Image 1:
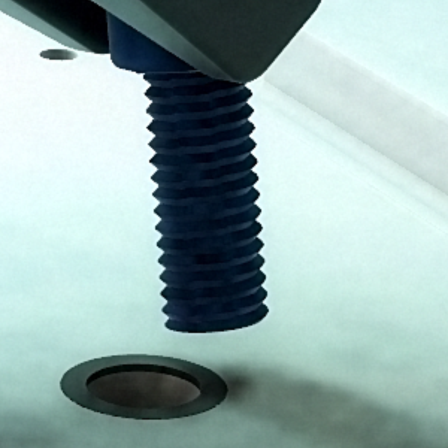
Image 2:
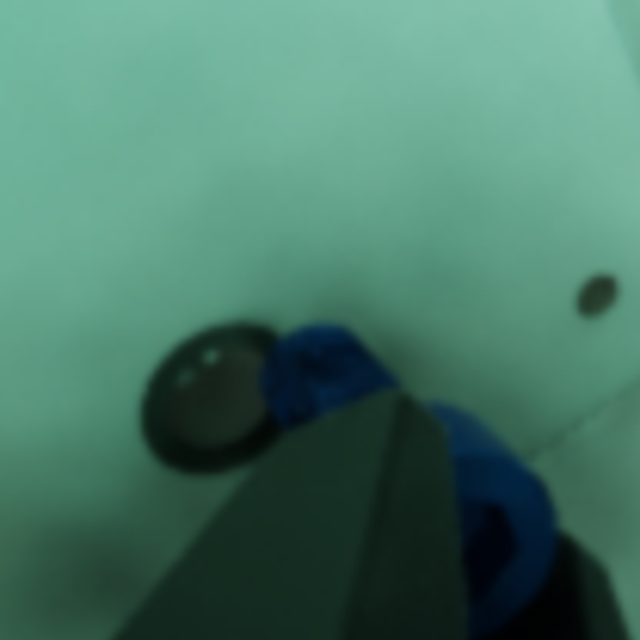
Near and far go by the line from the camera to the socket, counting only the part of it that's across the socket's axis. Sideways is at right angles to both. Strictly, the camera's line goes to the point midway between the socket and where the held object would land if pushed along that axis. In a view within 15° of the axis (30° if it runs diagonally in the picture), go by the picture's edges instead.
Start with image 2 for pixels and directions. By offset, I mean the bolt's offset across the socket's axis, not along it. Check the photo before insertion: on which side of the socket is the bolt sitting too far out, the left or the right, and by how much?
The right, 6.3 mm
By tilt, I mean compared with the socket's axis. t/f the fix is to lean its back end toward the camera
false
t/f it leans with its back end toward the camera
true
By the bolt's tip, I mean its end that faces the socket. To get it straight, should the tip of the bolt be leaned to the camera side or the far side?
Lean it 10.9° to the camera side.
